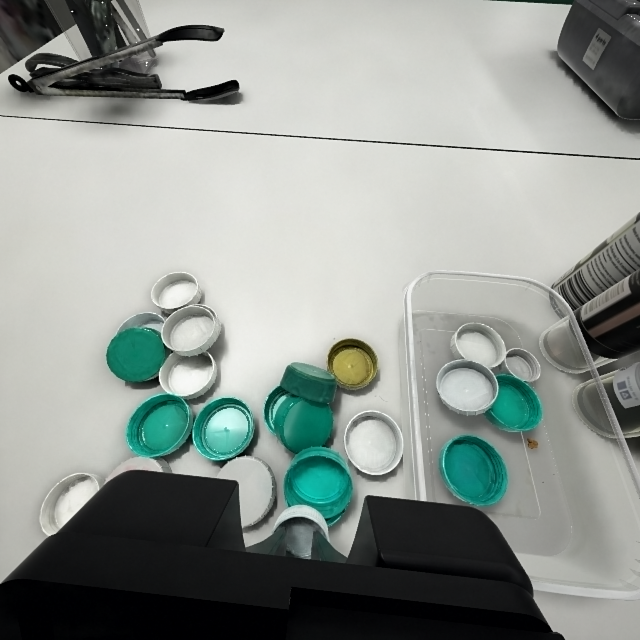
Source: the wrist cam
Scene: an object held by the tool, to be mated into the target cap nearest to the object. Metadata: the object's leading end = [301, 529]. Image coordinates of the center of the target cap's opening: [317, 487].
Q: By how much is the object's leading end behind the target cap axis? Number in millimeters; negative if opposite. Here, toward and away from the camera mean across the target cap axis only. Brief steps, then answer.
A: Leading end at [301, 529], target cap at [317, 487]
Gap along the axis ≈ 27.3 mm
Pushed straight in, it lands at [307, 490]
Its miss has a component of 3.7 px away from the viewer
Scale that way ≈ 1.57 px/mm
Offset = 3.7 / 1.57 = 2.4 mm
=> 2.4

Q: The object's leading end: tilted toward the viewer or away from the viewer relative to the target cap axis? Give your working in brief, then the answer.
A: Leading end at [301, 529]
10 mm back along its center line: [299, 545]
If it were straight, that would be at [298, 548]
The difference has a component of 2.6 px toward the viewer
At about 1.96 px/mm, that's 2.6 / 1.96 = 1.3 mm
Its rear end leans asin(1.3 / 10) = 7° that way, so its leading end points away from the viewer
=> Away

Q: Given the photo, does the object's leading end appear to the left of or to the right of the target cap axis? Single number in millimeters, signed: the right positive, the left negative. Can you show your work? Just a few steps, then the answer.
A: Leading end at [301, 529], target cap at [317, 487]
Gap along the axis ≈ 27.3 mm
Pushed straight in, it lands at [307, 490]
Its miss has a component of 10.2 px to the left
Scale that way ≈ 1.71 px/mm
Offset = 10.2 / 1.71 = 6.0 mm
=> -6.0

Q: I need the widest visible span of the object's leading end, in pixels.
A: 54 px

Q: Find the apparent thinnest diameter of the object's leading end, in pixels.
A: 52 px

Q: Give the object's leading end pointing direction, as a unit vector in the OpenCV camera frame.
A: [0.04, 0.02, 1.00]
